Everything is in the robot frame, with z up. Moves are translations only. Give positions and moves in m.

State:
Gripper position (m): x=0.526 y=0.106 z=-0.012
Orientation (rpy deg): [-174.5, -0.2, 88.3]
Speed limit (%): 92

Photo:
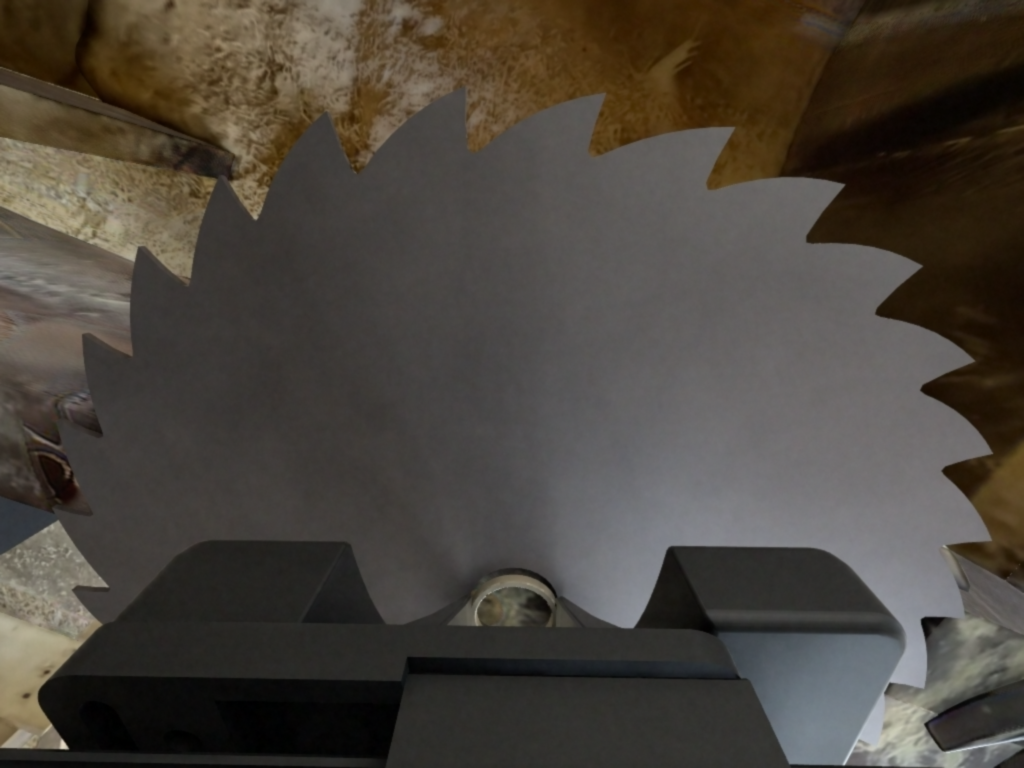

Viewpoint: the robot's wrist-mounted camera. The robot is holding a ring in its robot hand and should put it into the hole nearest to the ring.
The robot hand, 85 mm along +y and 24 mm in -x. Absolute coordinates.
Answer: x=0.502 y=0.191 z=-0.012
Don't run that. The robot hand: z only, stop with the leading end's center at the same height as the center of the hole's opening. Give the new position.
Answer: x=0.526 y=0.106 z=-0.013
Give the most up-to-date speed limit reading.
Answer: 92%
